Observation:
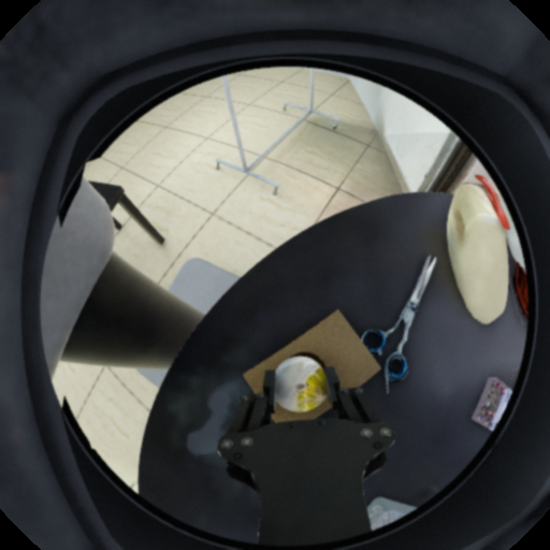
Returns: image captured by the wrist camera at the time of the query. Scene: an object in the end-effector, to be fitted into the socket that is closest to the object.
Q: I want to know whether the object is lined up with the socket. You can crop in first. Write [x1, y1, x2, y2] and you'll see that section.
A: [250, 320, 360, 430]
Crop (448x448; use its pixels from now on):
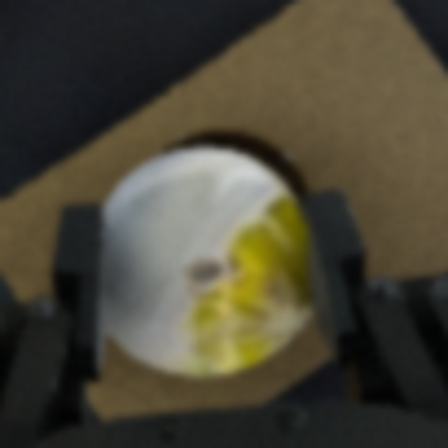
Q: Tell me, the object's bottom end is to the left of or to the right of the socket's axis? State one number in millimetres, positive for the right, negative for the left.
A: -5
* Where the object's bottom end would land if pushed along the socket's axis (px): (198, 240)
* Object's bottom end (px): (200, 246)
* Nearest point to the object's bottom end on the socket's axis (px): (228, 228)
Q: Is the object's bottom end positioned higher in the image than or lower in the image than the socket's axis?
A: Lower
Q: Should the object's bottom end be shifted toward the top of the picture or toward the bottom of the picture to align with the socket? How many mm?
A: 4 mm up
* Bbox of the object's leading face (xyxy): [94, 146, 304, 339]
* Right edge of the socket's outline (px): (321, 219)
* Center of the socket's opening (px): (223, 223)
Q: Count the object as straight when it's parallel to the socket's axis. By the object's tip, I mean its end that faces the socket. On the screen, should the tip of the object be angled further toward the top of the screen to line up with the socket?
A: No
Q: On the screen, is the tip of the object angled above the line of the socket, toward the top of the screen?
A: Yes
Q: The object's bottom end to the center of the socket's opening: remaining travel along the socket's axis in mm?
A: Can't tell exactly from nearly end-on: roughly 16 to 40 mm. A side view would settle it.
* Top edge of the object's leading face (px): (201, 145)
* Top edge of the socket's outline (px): (221, 127)
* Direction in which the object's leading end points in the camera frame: [0.04, 0.10, 0.99]
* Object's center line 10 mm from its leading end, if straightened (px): (202, 250)
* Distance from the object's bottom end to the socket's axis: 6 mm
